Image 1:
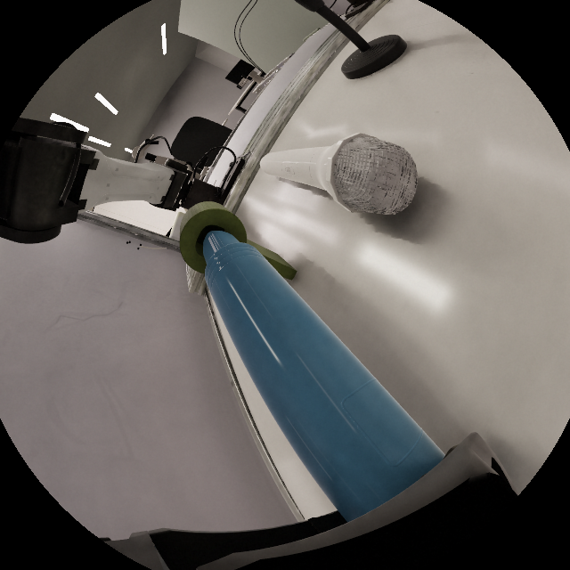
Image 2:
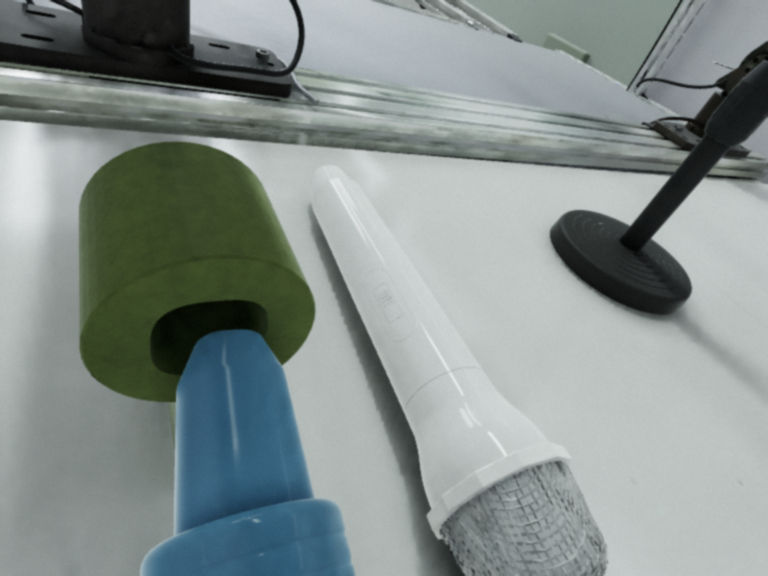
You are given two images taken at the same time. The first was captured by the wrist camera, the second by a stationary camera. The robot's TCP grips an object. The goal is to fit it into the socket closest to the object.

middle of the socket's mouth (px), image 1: (214, 243)
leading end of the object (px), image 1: (216, 241)
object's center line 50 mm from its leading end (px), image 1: (243, 285)
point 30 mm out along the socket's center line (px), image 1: (221, 259)
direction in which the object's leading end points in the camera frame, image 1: [-0.50, -0.58, 0.64]
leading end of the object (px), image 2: (227, 348)
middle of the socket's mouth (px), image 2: (212, 339)
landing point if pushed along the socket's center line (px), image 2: (224, 337)
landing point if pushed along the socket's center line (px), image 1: (215, 239)

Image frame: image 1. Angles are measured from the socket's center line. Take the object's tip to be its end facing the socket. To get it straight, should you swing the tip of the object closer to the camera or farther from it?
farther

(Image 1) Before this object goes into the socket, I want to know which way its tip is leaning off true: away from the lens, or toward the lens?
Toward the lens

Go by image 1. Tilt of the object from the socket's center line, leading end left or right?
left

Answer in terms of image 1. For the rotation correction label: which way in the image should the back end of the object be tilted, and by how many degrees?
Left, 2.3°

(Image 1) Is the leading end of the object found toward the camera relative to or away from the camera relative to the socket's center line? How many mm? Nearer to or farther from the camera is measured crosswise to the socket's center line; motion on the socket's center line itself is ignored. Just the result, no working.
toward, 2 mm

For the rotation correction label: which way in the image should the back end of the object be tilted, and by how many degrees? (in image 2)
Right, 7.0°

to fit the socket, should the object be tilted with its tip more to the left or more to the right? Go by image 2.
left
